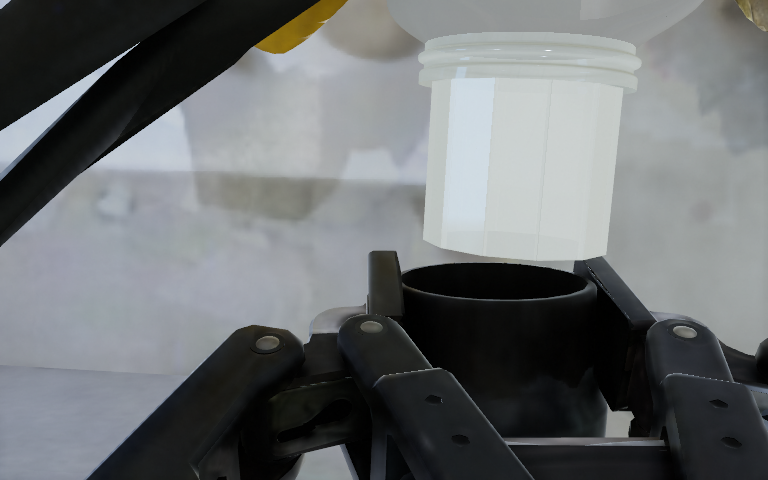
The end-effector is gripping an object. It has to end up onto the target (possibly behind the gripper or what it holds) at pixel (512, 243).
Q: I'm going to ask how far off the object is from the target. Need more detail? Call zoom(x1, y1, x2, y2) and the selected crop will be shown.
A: zoom(330, 60, 750, 480)
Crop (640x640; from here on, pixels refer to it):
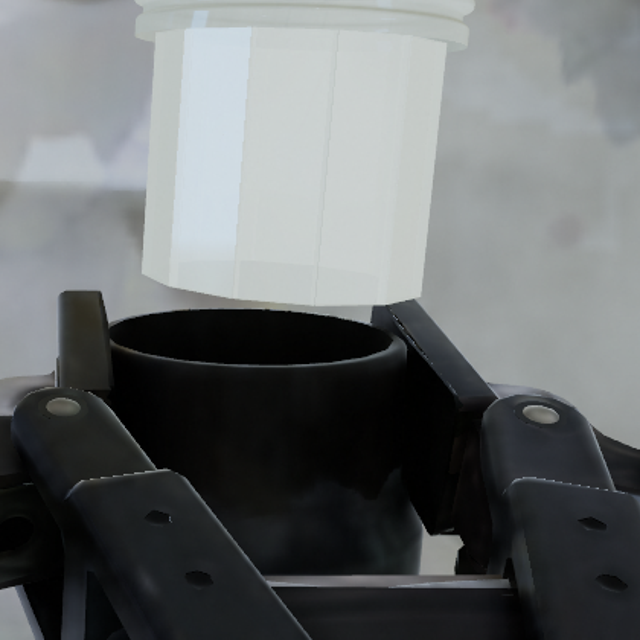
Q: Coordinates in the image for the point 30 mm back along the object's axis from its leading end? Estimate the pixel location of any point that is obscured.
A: (243, 519)
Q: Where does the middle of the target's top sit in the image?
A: (278, 279)
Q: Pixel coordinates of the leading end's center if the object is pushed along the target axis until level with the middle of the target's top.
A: (250, 278)
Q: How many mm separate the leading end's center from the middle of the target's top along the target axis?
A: 8.5 mm
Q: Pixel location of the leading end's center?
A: (246, 332)
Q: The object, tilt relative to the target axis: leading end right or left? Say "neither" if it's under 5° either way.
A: neither
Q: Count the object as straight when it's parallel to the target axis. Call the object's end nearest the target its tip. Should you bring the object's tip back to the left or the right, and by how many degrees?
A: The right, 3°
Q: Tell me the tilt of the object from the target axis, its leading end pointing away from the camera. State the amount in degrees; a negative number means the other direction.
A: 0
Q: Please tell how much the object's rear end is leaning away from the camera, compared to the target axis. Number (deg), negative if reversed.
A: 0
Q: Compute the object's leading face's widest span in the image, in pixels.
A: 313 px
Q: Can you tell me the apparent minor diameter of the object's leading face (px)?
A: 62 px
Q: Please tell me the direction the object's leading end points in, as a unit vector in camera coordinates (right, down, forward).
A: [-0.01, -0.99, -0.14]
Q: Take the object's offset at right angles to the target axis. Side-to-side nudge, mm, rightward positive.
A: 4.2 mm
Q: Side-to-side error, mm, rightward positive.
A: -4.2 mm
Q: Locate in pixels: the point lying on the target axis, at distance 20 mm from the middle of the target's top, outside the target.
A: (268, 407)
